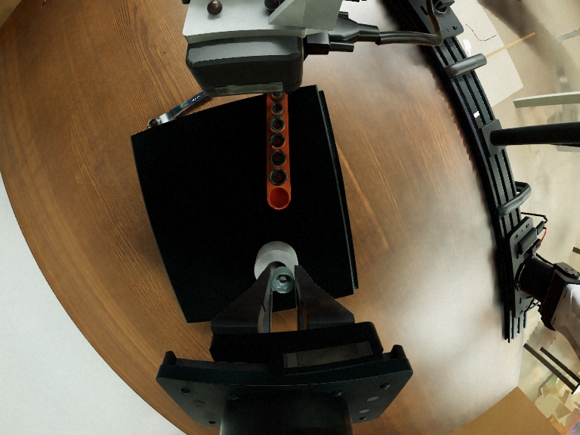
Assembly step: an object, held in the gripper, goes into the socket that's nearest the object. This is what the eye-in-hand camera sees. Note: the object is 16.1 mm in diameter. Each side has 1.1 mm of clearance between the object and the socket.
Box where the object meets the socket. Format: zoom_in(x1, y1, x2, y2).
zoom_in(210, 220, 310, 320)
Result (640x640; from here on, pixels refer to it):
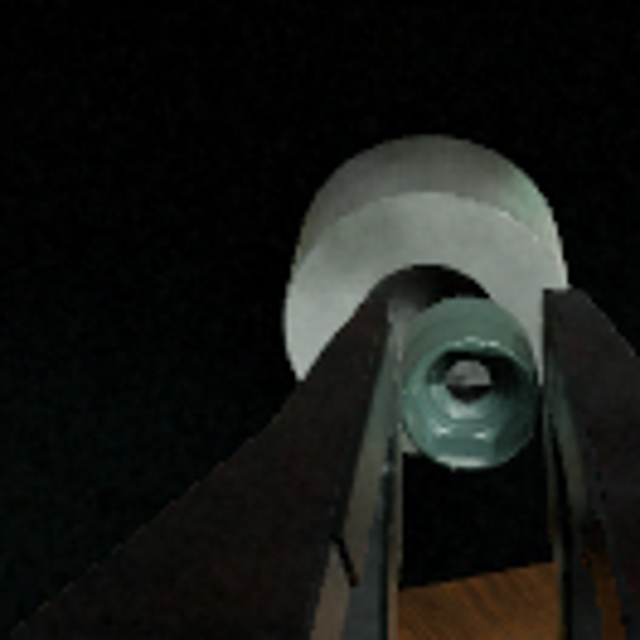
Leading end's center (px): (465, 359)
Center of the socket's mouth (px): (428, 329)
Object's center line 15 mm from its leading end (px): (469, 395)
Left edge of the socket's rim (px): (356, 329)
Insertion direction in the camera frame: [-0.04, -0.20, 0.98]
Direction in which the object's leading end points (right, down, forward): [-0.06, -0.04, 1.00]
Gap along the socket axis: 14.4 mm
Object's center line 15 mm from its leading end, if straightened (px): (467, 415)
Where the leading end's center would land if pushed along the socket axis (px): (464, 313)
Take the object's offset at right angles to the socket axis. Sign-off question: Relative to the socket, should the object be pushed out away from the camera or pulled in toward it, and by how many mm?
Out away from the camera, 2.3 mm
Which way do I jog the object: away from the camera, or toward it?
away
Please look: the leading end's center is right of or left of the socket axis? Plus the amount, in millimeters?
Right, 4.6 mm
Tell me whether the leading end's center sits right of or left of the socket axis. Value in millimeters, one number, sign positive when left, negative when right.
-4.6
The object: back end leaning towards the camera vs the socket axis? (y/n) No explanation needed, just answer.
Yes
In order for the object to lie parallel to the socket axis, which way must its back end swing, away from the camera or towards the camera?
Away
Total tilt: 9°
